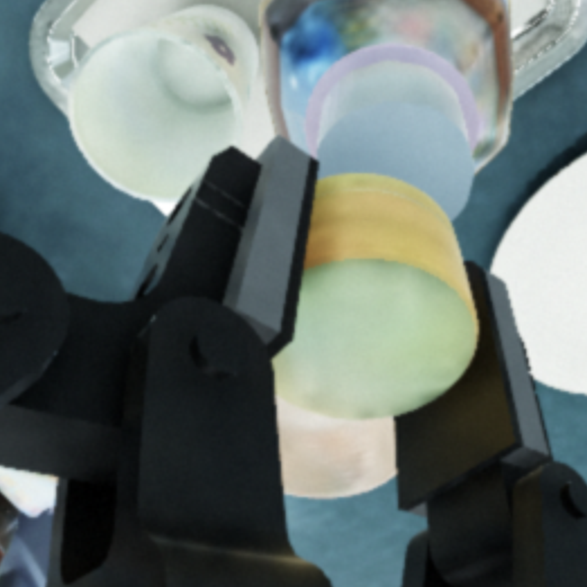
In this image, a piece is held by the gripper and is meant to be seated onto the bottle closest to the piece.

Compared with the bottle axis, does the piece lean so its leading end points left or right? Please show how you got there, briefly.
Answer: Leading end at (357, 260)
20 mm back along its center line: (361, 348)
If it were straight, that would be at (353, 347)
The difference has a component of 8.4 px right
At about 7.54 px/mm, that's 8.4 / 7.54 = 1.1 mm
Its rear end leans asin(1.1 / 20) = 3° that way, so its leading end points left
Final answer: Left
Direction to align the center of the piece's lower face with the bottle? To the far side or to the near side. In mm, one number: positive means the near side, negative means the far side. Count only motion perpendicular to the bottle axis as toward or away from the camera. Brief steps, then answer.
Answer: Leading end at (357, 260), bottle at (394, 176)
Gap along the axis ≈ 10.3 mm
Pushed straight on, it lands at (358, 224)
Its miss has a component of 48.6 px to the far side
Scale that way ≈ 5.06 px/mm
Offset = 48.6 / 5.06 = 9.6 mm
Final answer: 9.6
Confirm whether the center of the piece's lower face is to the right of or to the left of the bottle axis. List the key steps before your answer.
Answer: Leading end at (357, 260), bottle at (394, 176)
Gap along the axis ≈ 10.3 mm
Pushed straight on, it lands at (358, 224)
Its miss has a component of 35.4 px left
Scale that way ≈ 5.92 px/mm
Offset = 35.4 / 5.92 = 6.0 mm
Final answer: Left
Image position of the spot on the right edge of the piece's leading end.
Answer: (457, 256)
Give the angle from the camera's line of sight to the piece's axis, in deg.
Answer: 37°
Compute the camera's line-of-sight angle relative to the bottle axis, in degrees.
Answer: 29°
